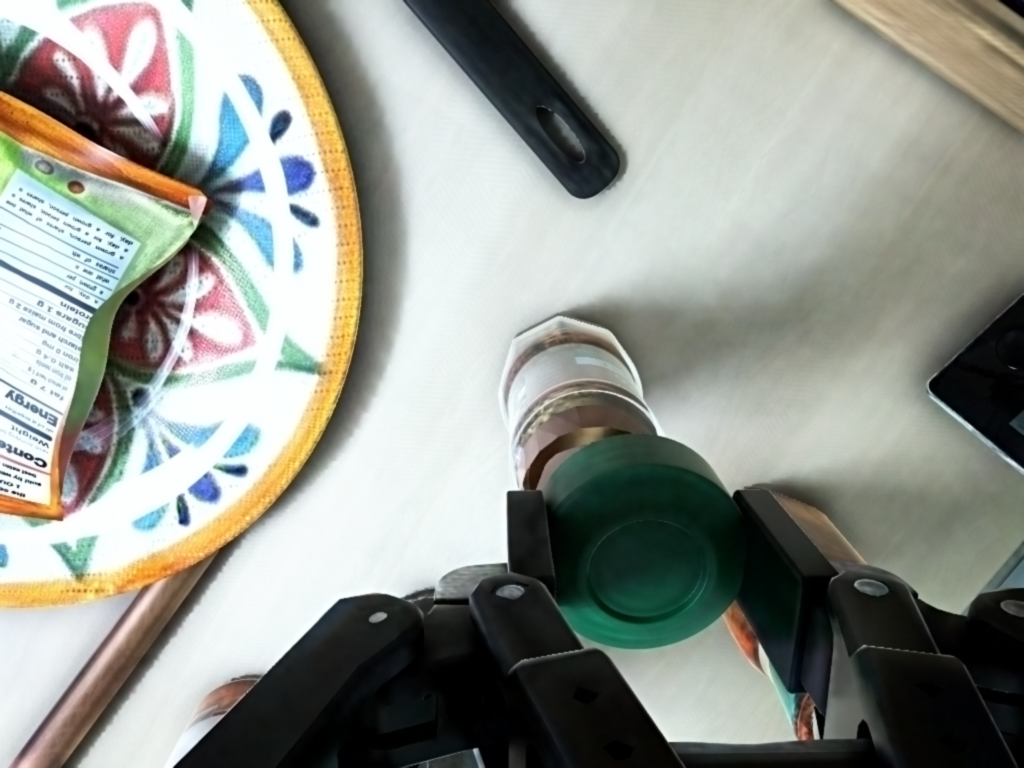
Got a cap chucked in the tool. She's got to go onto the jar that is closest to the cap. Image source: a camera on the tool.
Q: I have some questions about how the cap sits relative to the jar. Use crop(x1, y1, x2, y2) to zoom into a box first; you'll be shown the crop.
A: crop(470, 410, 790, 730)
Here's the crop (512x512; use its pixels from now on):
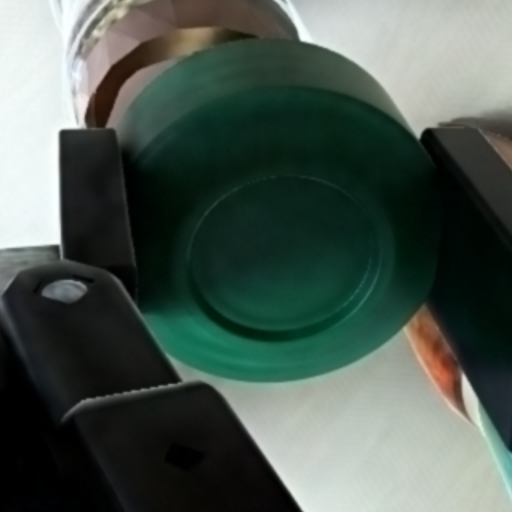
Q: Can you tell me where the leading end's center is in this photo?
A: [257, 176]
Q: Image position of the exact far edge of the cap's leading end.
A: [294, 299]
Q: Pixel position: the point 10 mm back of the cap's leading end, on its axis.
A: [270, 217]
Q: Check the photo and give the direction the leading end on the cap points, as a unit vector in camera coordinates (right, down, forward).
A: [-0.02, -0.36, 0.93]
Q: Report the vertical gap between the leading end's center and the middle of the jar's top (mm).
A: 14.9
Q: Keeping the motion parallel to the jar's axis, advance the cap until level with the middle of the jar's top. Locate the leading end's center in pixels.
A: [241, 131]
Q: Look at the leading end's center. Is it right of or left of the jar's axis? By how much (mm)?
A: 5.9 mm right
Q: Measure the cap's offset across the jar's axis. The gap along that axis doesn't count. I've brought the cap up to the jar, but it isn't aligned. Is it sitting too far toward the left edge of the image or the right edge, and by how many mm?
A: The right edge, 5.9 mm
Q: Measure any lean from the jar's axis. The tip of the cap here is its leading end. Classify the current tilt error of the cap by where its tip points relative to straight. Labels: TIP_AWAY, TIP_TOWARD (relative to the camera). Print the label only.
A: TIP_TOWARD
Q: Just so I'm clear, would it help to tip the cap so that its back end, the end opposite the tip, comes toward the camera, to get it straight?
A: Yes
